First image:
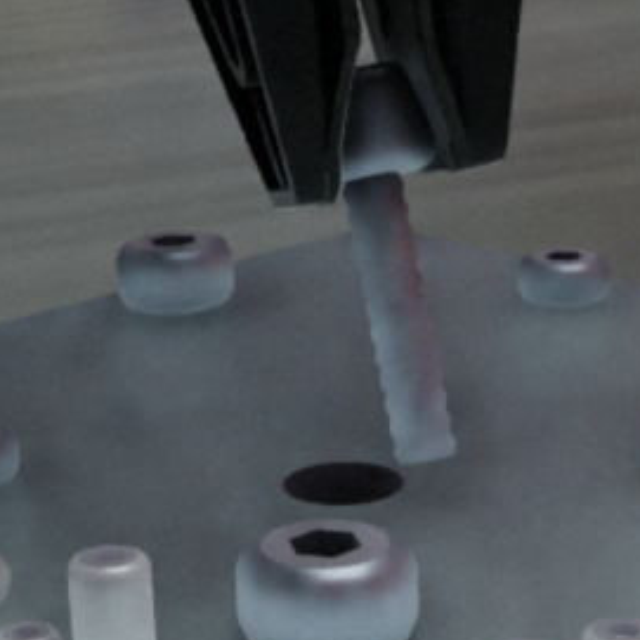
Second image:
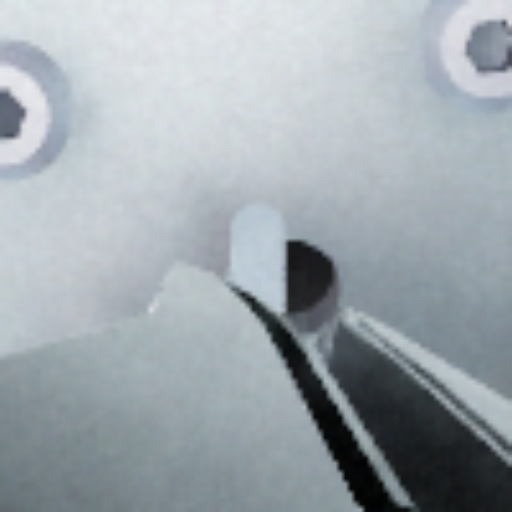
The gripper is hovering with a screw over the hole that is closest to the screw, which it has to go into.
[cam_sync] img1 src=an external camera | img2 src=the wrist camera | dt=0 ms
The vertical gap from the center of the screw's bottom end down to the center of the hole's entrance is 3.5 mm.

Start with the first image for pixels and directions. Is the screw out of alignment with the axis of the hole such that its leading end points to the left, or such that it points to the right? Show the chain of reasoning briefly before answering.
Leading end at (427, 459)
30 mm back along its center line: (353, 91)
If it were straight, that would be at (419, 87)
The difference has a component of 65.0 px to the left
At about 13.0 px/mm, that's 65.0 / 13.0 = 5.0 mm
Its rear end leans asin(5.0 / 30) = 10° that way, so its leading end points to the right
So: right
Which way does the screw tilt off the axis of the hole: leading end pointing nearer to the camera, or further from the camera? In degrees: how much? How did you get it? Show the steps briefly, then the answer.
If it were straight, the screw would be seen about 70° from end-on
It's seen about 87° from end-on
Its rear end leans 87 - 70 = 17° further from the camera, so its leading end points nearer to the camera
So: 17 deg nearer
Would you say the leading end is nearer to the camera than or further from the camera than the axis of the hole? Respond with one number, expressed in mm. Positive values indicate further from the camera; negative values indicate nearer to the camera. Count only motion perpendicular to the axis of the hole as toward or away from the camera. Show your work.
The first image: leading end at (427, 459), hole at (342, 483)
The second image: leading end at (258, 223), hole at (290, 289)
Let g be the gap along the axis, d the offset away from the first image's camera, and s the offset to the right in the first image
s ≈ 6.8 mm
In the first image it looks 1.7 mm out along the axis: 0.93 g + 0.36 d - 0.01 s = 1.7
In the second image it looks -2.1 mm across the axis (right is positive): -0.69 d - 0.73 s = -2.1
Solving: g = 3.5 mm, d = -4.2 mm
So: -4.2
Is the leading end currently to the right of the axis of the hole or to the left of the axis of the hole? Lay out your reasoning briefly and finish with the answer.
Leading end at (427, 459), hole at (342, 483)
Gap along the axis ≈ 3.5 mm
Pushed straight in, it lands at (428, 500)
Its miss has a component of 84.7 px to the right
Scale that way ≈ 12.38 px/mm
Offset = 84.7 / 12.38 = 6.8 mm
So: right
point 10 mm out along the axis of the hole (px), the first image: (338, 368)
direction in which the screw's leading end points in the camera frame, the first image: [0.19, 0.98, -0.01]
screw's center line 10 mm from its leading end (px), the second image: (256, 282)
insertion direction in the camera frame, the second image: [-0.06, -0.33, 0.94]
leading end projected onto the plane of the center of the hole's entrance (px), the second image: (257, 215)
